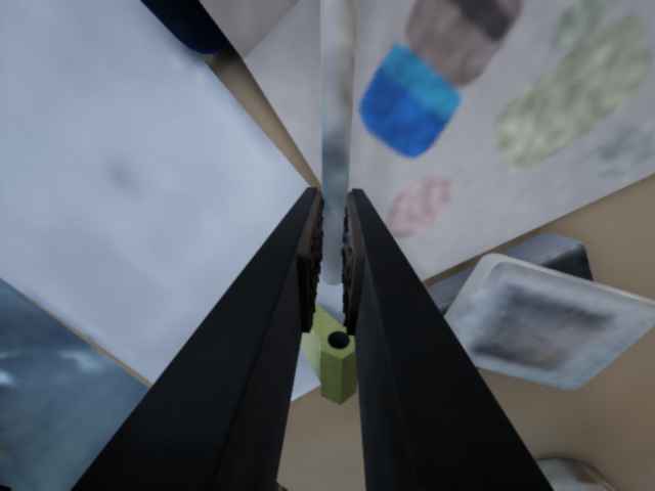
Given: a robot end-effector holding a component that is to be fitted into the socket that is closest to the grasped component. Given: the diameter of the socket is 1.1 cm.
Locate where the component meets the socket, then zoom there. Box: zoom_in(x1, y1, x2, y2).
zoom_in(220, 210, 450, 440)
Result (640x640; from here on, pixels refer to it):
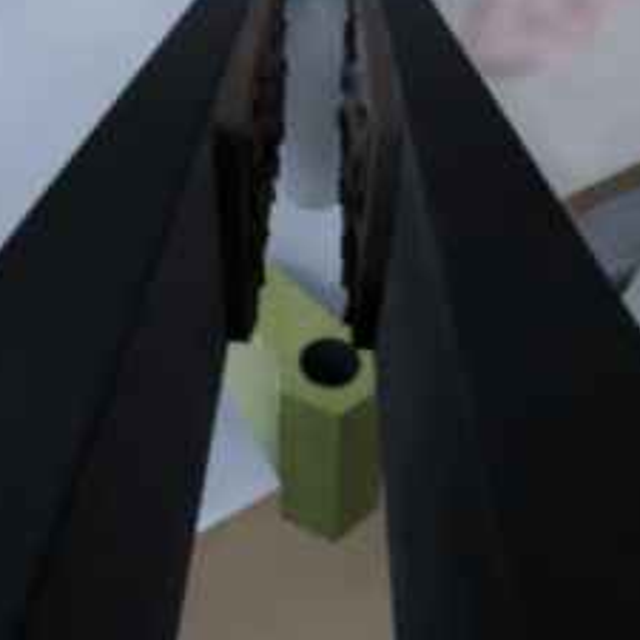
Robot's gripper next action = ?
Shift the component 3.3 mm to the right. Then push it straight in.
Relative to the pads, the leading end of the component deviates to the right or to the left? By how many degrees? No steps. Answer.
1° right
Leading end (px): (314, 199)
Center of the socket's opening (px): (330, 361)
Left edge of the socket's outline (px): (300, 360)
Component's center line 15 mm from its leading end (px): (316, 116)
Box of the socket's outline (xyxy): [301, 339, 359, 386]
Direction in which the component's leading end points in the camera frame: [-0.01, 0.92, 0.39]
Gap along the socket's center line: 34.7 mm
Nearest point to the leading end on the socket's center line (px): (334, 200)
